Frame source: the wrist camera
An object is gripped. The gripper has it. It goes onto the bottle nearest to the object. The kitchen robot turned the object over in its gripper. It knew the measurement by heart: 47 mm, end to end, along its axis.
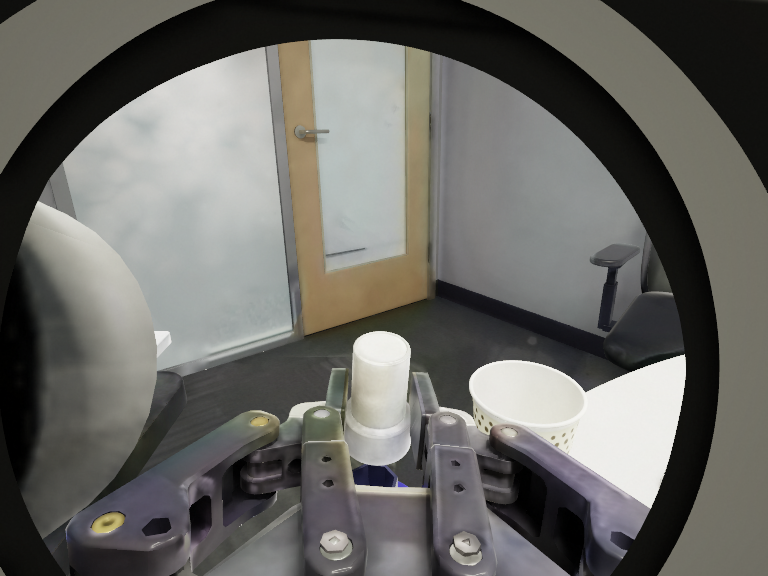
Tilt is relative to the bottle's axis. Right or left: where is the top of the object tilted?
right
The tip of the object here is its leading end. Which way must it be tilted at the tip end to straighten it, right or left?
right
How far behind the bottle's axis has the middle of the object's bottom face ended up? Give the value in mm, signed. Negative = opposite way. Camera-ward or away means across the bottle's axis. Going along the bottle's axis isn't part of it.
-2.1
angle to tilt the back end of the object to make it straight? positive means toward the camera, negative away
-9°
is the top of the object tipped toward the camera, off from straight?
yes
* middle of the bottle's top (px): (371, 480)
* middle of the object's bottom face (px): (376, 438)
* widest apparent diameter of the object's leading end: 69 px
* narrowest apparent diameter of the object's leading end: 52 px
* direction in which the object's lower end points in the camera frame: [-0.06, 0.88, 0.47]
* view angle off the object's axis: 43°
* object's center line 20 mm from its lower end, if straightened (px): (375, 397)
